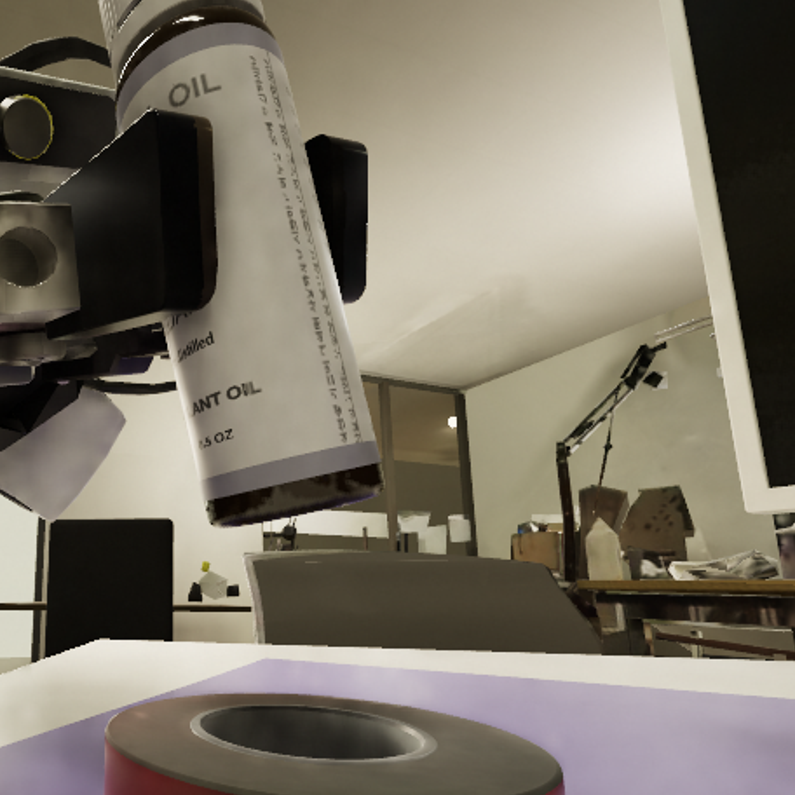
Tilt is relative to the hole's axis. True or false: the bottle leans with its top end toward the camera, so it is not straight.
True
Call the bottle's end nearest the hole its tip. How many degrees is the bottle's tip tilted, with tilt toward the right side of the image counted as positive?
11°
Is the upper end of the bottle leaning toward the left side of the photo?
Yes
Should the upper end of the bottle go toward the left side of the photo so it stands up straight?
No
